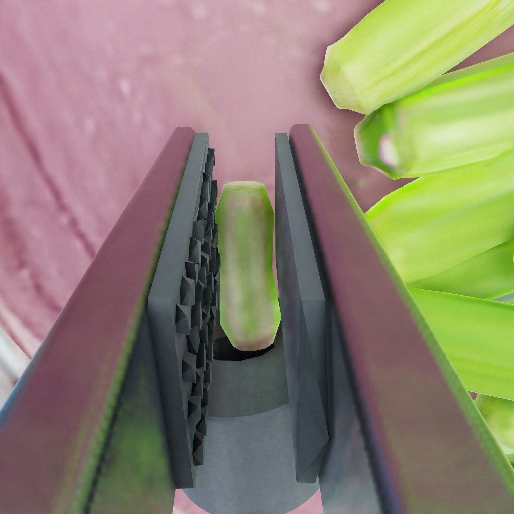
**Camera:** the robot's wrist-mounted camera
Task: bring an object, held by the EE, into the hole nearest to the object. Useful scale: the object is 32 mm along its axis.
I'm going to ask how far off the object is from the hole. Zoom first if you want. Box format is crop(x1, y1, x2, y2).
crop(90, 160, 370, 440)
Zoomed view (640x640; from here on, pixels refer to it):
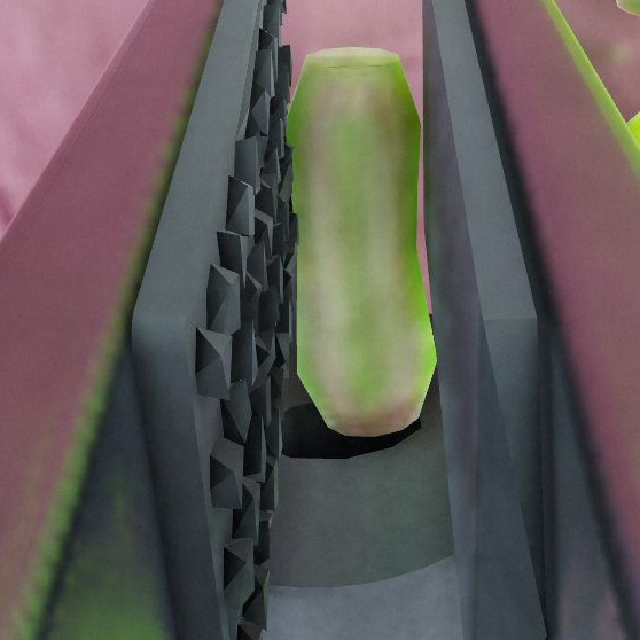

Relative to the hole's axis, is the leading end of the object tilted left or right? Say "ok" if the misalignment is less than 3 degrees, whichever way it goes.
ok

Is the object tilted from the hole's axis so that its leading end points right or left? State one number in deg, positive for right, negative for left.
-1

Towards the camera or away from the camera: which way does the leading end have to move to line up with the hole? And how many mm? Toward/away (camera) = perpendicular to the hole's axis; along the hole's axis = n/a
1 mm away

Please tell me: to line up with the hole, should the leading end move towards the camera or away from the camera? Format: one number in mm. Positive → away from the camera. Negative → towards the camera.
1

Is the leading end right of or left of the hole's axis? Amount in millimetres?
3 mm right

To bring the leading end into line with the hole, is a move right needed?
No

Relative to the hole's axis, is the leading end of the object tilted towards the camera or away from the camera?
Towards
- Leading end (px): [372, 416]
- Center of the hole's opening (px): [340, 426]
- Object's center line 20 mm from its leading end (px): [349, 201]
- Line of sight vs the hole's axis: 50 degrees
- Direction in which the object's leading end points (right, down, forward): [0.09, 0.91, 0.42]
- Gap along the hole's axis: 1 mm
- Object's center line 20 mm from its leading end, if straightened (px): [347, 214]
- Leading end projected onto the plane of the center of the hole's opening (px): [374, 426]
